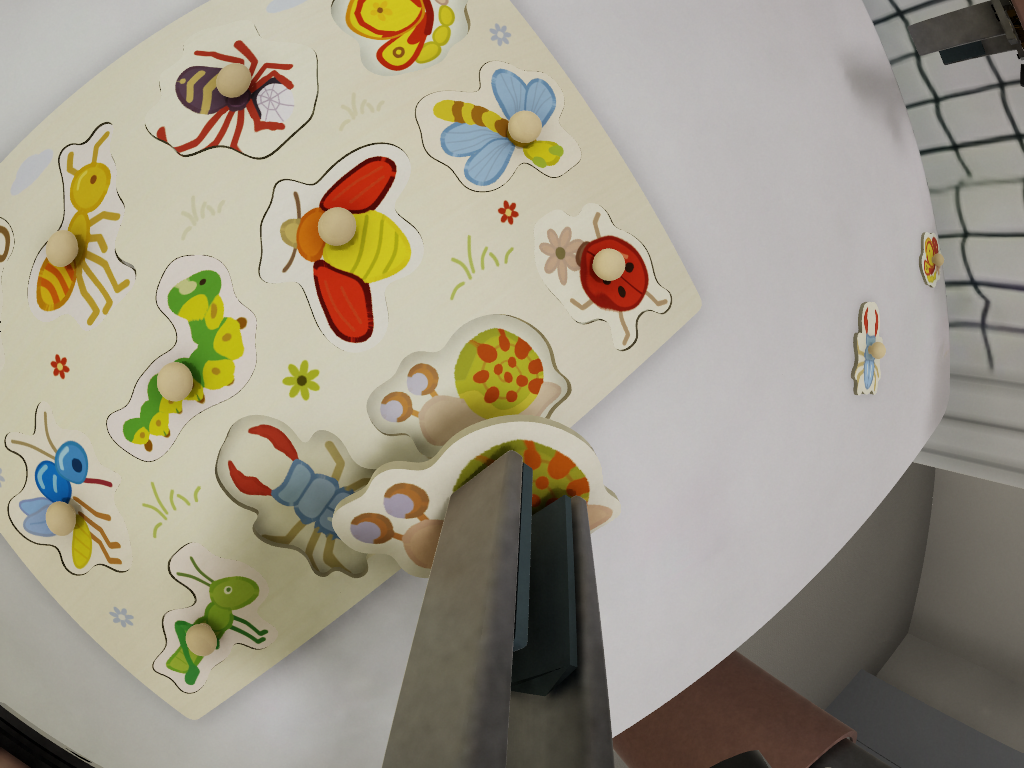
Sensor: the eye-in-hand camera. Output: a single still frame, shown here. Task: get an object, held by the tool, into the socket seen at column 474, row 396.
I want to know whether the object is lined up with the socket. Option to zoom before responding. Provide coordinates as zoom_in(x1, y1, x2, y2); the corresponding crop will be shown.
zoom_in(140, 200, 680, 740)
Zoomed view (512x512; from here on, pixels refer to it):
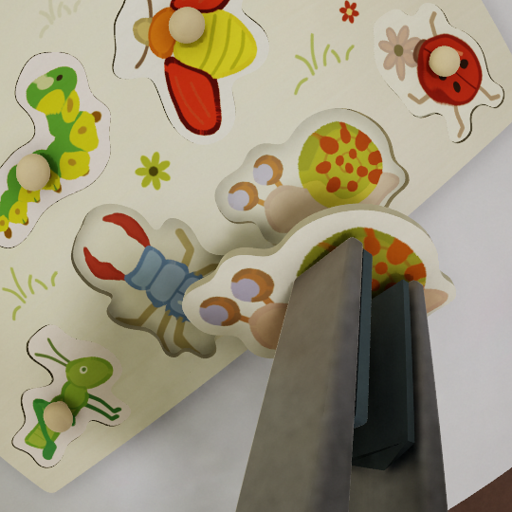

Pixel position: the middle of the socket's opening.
[316, 186]

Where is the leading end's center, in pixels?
[319, 295]

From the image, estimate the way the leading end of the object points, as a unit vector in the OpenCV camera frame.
[-0.13, -0.41, 0.90]

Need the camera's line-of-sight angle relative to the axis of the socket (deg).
18 degrees

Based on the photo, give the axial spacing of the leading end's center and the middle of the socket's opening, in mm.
48.0 mm

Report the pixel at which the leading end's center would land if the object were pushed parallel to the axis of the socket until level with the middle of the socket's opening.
[281, 250]

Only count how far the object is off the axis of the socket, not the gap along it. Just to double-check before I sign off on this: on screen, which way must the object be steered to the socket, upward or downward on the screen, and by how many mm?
Upward, 23.3 mm

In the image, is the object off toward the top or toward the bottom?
Bottom

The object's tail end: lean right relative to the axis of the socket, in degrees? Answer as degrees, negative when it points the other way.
-13

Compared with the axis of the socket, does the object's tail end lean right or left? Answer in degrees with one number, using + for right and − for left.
-13

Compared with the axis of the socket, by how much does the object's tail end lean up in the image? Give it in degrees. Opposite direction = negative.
-18

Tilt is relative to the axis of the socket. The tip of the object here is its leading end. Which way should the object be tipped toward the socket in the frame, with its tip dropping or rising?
dropping

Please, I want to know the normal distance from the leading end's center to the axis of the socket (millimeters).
27.2 mm
